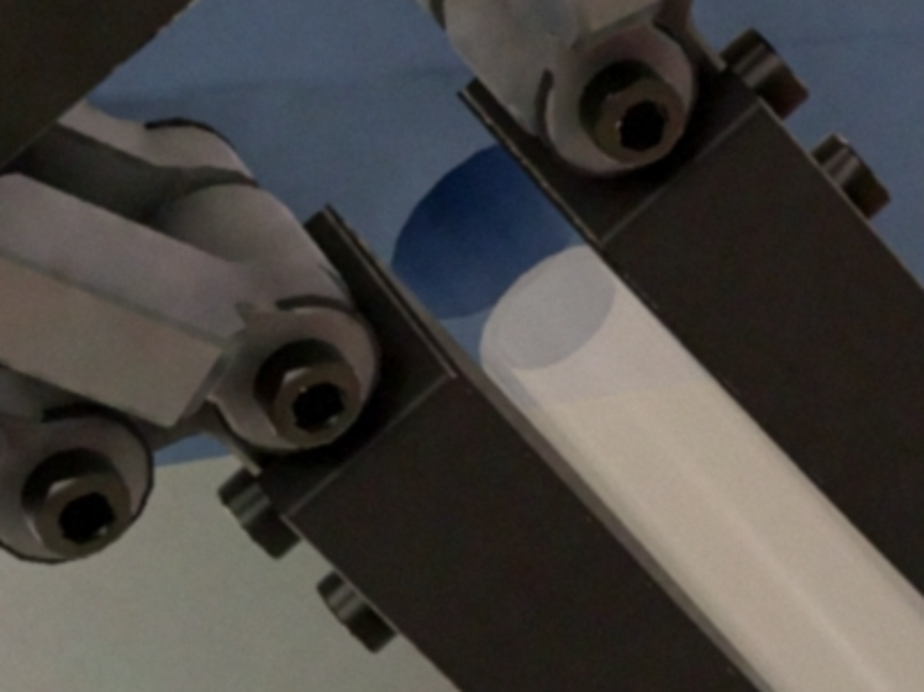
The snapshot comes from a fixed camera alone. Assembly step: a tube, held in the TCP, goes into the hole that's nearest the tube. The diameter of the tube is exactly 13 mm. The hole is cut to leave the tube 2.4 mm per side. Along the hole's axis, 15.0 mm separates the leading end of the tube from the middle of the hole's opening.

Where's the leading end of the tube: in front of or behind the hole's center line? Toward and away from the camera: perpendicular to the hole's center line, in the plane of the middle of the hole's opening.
in front
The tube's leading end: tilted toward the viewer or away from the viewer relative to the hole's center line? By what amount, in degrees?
away, 1°
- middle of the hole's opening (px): (492, 227)
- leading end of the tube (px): (557, 316)
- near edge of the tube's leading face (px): (522, 275)
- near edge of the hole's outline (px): (445, 173)
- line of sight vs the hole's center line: 54°
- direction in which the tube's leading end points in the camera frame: [-0.60, -0.59, 0.54]
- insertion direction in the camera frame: [-0.60, -0.60, 0.53]
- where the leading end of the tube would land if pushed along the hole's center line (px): (448, 188)
